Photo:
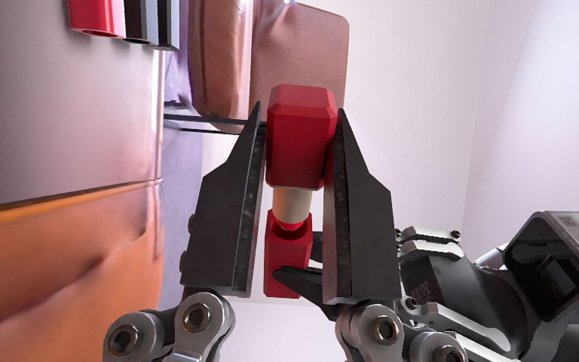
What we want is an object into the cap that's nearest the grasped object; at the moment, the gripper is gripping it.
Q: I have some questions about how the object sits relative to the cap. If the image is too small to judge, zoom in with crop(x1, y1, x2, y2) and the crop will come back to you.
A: crop(220, 150, 350, 280)
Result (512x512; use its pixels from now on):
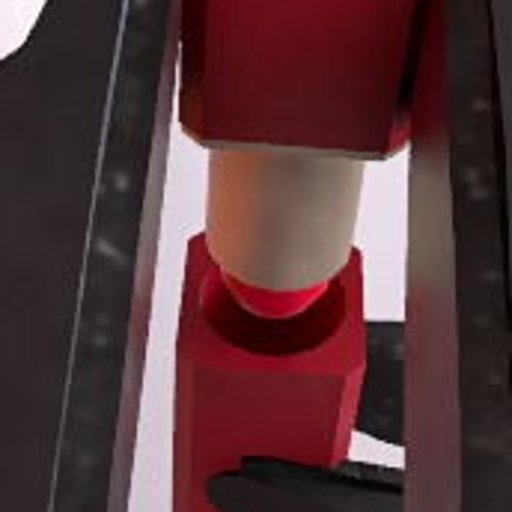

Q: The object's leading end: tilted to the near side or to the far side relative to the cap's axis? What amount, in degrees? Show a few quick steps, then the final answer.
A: If it were straight, the object would be seen about 42° from end-on
It's seen about 42° from end-on
Its rear end leans 42 - 42 = 0°
Final answer: 0°

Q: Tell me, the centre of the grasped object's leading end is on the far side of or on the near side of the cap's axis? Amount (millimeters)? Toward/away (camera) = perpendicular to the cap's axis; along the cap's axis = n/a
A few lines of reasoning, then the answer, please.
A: Leading end at (272,296), cap at (273,297)
Gap along the axis ≈ 2.4 mm
Pushed straight in, it lands at (271,310)
Its miss has a component of 12.8 px to the near side
Scale that way ≈ 6.79 px/mm
Offset = 12.8 / 6.79 = 1.9 mm
Final answer: Near side, 1.9 mm

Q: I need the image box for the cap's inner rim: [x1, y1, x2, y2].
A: [198, 244, 345, 356]

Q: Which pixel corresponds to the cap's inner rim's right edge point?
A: (347,305)

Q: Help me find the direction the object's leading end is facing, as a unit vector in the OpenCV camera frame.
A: [-0.07, 0.77, 0.63]

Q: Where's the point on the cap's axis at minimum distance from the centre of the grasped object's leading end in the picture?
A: (274,283)
